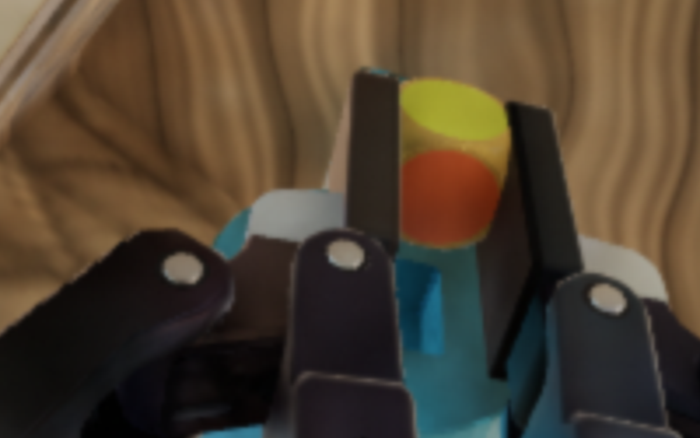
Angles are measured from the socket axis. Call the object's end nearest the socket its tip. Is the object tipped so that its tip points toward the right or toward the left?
Its tip points toward the right.
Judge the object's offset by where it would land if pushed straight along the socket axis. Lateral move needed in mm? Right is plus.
-2 mm
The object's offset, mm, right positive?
2 mm
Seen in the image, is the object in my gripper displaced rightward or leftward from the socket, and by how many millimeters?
Rightward, 2 mm
